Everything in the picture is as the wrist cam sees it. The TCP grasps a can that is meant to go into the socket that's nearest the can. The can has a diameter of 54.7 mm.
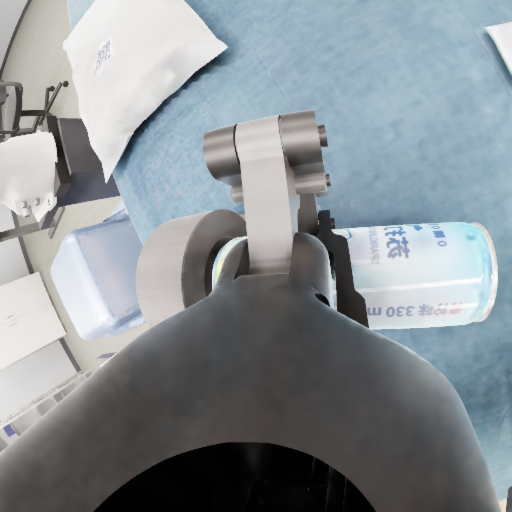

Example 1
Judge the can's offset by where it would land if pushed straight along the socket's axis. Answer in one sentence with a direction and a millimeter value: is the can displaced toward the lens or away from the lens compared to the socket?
It is displaced 5.1 mm toward the lens.

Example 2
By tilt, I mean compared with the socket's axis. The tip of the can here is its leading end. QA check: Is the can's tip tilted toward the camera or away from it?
The tip is tilted 5° toward the camera.
